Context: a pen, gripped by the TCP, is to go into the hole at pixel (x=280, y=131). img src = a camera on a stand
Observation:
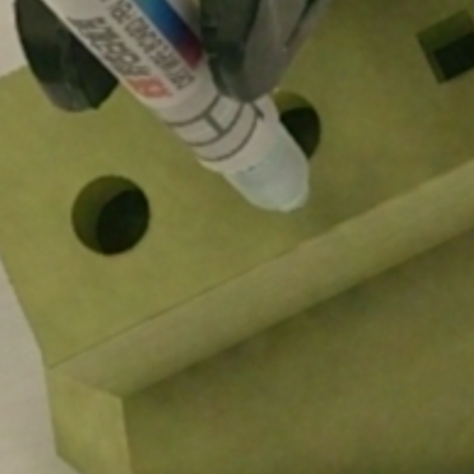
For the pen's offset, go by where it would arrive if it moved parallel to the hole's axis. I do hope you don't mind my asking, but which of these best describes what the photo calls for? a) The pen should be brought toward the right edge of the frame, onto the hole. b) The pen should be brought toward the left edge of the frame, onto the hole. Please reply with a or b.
b
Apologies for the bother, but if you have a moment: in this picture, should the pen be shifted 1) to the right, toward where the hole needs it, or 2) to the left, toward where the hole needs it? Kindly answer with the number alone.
2
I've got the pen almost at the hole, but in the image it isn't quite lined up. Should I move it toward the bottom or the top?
top
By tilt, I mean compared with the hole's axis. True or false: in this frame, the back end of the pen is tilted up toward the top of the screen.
True
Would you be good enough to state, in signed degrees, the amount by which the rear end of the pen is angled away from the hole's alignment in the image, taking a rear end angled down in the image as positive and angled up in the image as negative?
-6°
